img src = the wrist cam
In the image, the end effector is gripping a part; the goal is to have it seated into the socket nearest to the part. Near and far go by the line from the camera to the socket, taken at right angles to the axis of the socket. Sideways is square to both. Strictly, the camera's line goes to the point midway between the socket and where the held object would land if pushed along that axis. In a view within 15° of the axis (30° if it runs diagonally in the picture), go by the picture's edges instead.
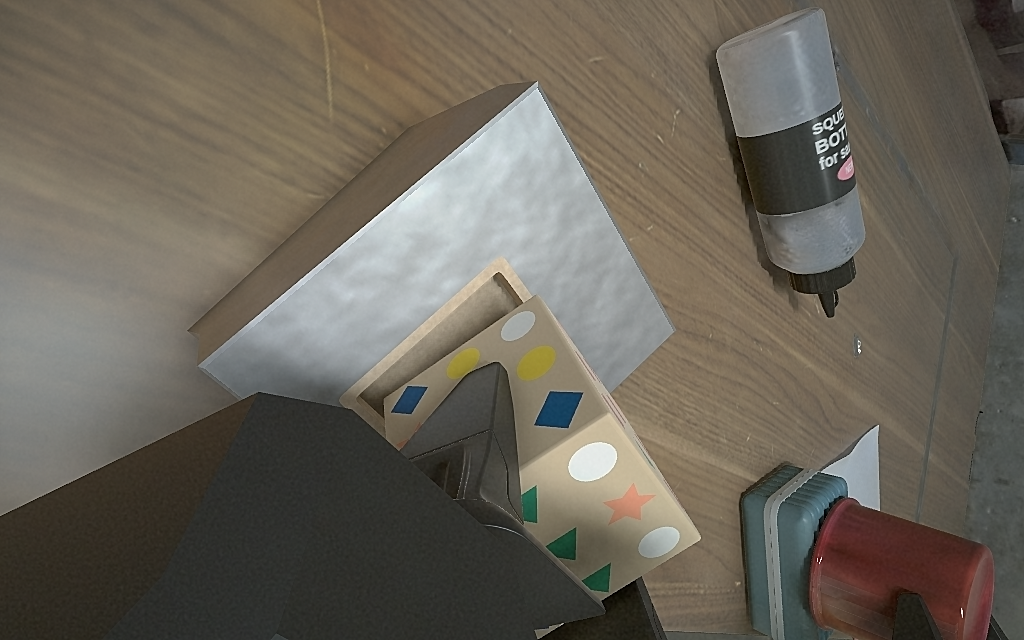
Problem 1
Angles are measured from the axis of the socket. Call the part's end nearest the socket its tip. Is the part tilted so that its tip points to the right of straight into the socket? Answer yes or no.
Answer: yes
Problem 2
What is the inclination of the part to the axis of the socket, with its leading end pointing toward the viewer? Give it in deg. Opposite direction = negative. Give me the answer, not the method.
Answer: 0
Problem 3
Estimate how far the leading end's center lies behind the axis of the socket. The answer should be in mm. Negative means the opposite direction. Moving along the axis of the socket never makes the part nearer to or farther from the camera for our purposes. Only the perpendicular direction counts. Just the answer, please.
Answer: 4.6
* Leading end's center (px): (508, 402)
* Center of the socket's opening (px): (481, 392)
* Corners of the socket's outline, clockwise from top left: (353, 399), (499, 269), (585, 386), (465, 500)
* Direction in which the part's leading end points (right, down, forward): [-0.23, -0.48, 0.84]
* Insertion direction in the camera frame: [-0.44, -0.31, 0.85]
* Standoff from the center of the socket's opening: 8.0 mm
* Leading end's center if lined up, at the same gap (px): (491, 402)
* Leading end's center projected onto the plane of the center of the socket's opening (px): (497, 392)
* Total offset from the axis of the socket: 6.1 mm
